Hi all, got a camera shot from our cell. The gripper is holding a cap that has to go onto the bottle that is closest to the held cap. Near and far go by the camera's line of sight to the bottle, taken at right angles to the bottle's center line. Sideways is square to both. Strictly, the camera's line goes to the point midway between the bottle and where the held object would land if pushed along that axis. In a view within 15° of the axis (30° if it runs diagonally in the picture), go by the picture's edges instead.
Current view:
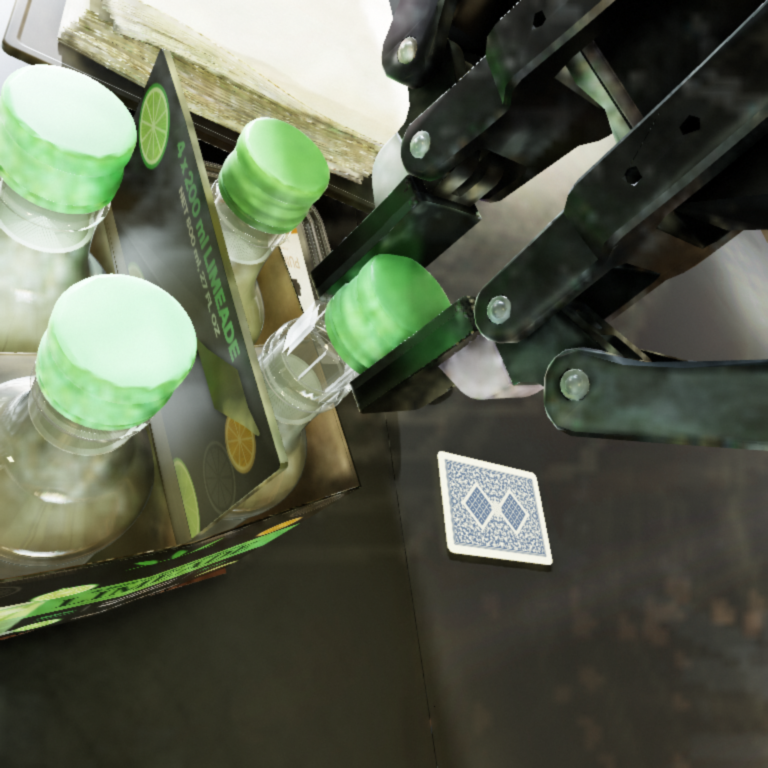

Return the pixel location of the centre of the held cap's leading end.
(367, 337)
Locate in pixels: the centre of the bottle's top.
(346, 330)
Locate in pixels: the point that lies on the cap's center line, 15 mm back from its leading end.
(408, 302)
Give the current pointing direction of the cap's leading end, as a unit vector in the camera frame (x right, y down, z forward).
[-0.62, 0.46, 0.63]
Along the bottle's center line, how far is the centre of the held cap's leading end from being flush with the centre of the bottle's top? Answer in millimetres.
2.8 mm
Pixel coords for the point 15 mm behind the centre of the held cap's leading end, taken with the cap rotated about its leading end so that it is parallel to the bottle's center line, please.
(405, 304)
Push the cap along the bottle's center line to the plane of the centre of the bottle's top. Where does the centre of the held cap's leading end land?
(361, 343)
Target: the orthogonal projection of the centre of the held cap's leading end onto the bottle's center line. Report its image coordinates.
(352, 324)
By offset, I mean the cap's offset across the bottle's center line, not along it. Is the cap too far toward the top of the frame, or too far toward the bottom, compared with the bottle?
Too far toward the bottom
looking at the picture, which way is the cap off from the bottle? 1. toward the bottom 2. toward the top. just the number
1
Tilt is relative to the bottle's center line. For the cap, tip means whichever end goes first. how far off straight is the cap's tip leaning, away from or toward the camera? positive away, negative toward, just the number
-5.1°
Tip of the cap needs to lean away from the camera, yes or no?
Yes
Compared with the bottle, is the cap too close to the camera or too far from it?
Too far
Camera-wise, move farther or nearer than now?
Nearer
